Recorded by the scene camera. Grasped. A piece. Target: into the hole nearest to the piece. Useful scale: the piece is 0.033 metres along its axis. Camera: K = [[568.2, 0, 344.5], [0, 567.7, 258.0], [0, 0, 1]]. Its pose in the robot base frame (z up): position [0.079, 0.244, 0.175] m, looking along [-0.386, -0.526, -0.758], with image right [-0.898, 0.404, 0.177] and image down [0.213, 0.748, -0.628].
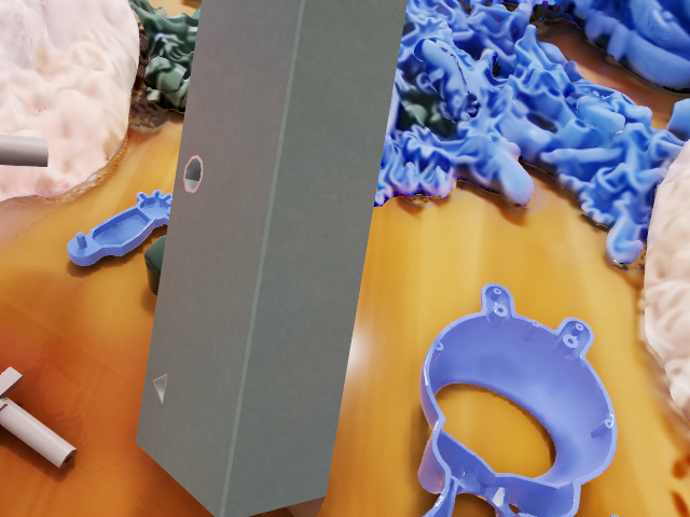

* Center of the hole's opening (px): (192,174)
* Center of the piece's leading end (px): (46,153)
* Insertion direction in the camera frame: [0.72, 0.09, 0.68]
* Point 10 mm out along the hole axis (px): (154,166)
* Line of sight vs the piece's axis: 85°
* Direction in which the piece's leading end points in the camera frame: [0.84, -0.02, 0.54]
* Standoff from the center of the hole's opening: 32.5 mm
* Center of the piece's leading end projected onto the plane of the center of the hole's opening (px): (188,182)
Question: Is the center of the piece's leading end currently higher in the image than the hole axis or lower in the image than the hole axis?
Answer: Lower
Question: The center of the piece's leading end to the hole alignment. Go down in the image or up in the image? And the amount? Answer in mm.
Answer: 2.1 mm up
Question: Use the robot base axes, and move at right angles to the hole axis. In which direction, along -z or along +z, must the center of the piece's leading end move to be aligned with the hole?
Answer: +z
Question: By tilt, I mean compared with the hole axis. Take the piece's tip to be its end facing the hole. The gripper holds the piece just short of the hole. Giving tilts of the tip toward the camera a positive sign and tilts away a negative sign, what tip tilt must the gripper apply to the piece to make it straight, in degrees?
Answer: -9°
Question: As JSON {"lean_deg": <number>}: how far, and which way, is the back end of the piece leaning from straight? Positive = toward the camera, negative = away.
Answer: {"lean_deg": -9}
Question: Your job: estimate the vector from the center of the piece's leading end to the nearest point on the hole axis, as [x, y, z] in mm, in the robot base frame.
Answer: [-1.2, 0.1, 2.4]
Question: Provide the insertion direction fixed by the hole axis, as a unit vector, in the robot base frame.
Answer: [-0.89, 0.00, -0.45]
